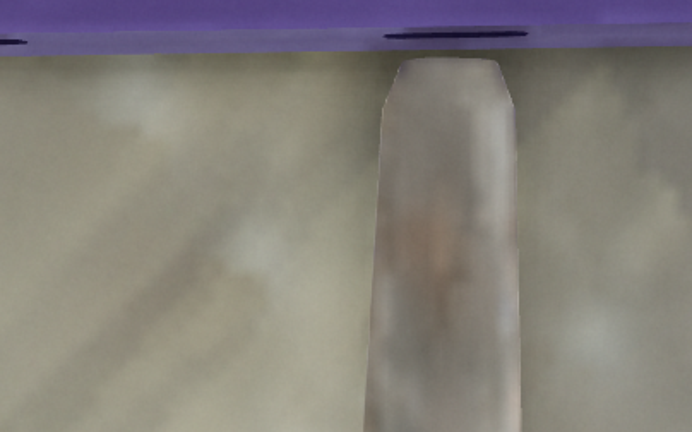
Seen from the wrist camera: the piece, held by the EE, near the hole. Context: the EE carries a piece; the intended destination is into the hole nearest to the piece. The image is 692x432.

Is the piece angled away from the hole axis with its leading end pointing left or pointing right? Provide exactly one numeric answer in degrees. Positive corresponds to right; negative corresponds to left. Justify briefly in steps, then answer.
Leading end at (449, 60)
20 mm back along its center line: (444, 297)
If it were straight, that would be at (450, 303)
The difference has a component of 6.0 px left
At about 12.14 px/mm, that's 6.0 / 12.14 = 0.5 mm
Its rear end leans asin(0.5 / 20) = 1° that way, so its leading end points right
Answer: +1
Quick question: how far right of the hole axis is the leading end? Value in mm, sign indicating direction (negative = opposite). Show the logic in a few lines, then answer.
Leading end at (449, 60), hole at (455, 35)
Gap along the axis ≈ 2.4 mm
Pushed straight in, it lands at (449, 31)
Its miss has a component of 5.8 px left
Scale that way ≈ 12.01 px/mm
Offset = 5.8 / 12.01 = 0.5 mm
Answer: -0.5
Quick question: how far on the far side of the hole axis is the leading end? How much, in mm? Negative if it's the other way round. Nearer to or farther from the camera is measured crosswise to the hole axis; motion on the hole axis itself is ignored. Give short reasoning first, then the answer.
Leading end at (449, 60), hole at (455, 35)
Gap along the axis ≈ 2.4 mm
Pushed straight in, it lands at (449, 31)
Its miss has a component of 4.2 px toward the camera
Scale that way ≈ 2.55 px/mm
Offset = 4.2 / 2.55 = 1.6 mm
Answer: -1.6
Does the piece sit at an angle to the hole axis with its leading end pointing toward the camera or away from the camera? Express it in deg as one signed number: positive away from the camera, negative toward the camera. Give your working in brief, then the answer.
If it were straight, the piece would be seen about 79° from end-on
It's seen about 69° from end-on
Its rear end leans 79 - 69 = 10° toward the camera, so its leading end points away from the camera
Answer: +10
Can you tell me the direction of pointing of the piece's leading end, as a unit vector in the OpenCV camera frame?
[0.02, -0.99, 0.13]
